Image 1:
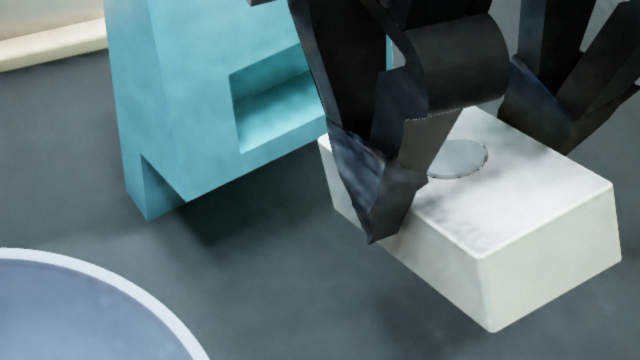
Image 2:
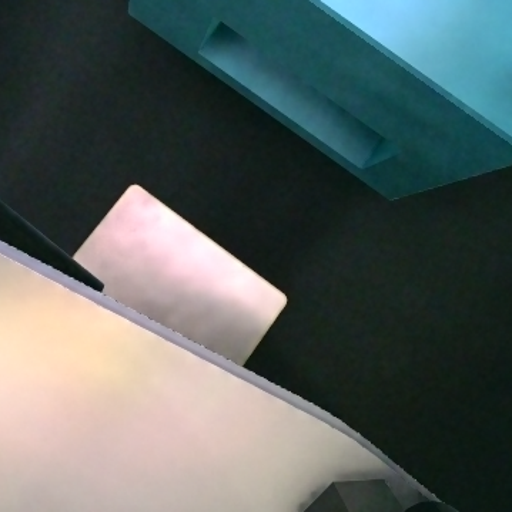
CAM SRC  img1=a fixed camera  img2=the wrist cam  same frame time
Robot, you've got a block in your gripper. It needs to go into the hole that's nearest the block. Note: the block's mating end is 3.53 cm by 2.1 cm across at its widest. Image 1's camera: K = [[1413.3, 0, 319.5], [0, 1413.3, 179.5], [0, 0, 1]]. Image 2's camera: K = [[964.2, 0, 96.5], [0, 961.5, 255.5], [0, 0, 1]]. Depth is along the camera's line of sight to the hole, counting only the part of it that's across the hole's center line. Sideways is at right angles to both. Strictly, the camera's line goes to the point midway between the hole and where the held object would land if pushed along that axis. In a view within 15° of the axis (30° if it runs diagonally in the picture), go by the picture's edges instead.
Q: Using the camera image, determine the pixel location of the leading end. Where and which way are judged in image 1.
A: (381, 144)

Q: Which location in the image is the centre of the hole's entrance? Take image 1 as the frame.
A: (299, 85)

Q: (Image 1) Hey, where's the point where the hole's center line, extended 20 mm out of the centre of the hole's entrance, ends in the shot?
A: (342, 121)

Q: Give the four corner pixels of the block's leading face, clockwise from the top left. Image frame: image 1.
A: (314, 137), (431, 80), (444, 149), (331, 207)

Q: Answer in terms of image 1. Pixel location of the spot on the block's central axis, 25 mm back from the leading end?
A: (437, 181)

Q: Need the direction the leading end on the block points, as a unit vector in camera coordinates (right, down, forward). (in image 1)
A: [-0.49, -0.38, 0.78]

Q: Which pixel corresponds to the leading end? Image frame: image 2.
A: (201, 250)

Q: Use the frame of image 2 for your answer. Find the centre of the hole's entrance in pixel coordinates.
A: (293, 98)

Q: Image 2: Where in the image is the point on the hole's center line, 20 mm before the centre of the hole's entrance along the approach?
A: (231, 183)

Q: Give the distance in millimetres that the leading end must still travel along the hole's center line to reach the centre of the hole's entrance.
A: 33.7 mm

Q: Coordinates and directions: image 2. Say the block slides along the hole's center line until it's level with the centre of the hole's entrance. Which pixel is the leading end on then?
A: (304, 106)

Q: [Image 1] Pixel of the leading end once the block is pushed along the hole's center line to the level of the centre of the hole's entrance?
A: (308, 81)

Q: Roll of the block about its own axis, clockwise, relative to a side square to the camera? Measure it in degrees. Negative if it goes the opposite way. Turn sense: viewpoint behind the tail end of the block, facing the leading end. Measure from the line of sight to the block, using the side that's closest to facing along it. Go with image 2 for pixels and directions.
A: 1.7

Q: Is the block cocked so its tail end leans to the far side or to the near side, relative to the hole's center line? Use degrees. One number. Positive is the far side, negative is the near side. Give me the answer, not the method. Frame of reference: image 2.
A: -11.0

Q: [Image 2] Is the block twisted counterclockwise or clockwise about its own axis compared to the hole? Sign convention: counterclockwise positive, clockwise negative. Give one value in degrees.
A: 1.8

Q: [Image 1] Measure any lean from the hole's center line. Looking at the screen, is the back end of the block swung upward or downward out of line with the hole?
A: upward

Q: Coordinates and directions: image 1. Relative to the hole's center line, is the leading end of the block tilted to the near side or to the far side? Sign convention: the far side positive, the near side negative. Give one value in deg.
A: 10.3
